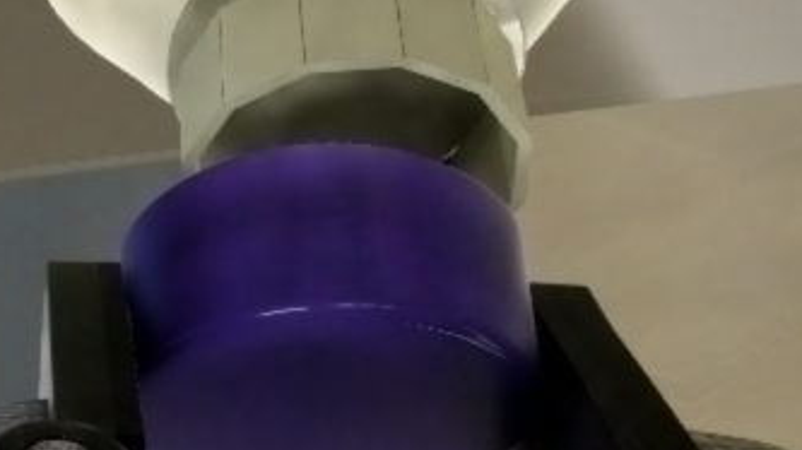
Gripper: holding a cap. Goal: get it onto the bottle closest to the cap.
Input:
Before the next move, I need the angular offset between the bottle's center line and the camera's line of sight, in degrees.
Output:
48 degrees
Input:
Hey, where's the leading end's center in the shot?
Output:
(312, 260)
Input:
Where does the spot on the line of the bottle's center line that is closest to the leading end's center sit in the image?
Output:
(363, 259)
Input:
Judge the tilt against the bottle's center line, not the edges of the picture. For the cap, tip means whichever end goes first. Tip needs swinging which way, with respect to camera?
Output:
Away from the camera.
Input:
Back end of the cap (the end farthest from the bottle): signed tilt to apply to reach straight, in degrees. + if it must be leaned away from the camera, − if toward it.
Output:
-8°
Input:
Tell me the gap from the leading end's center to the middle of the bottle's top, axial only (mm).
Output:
10.3 mm
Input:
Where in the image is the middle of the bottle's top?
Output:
(355, 183)
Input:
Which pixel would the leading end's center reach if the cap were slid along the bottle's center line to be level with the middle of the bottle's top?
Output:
(306, 185)
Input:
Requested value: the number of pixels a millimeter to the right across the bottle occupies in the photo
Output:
9.8
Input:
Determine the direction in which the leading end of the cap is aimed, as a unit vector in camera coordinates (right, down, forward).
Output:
[0.02, -0.83, 0.56]
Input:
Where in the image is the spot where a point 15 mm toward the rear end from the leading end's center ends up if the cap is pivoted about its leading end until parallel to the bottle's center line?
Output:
(323, 383)
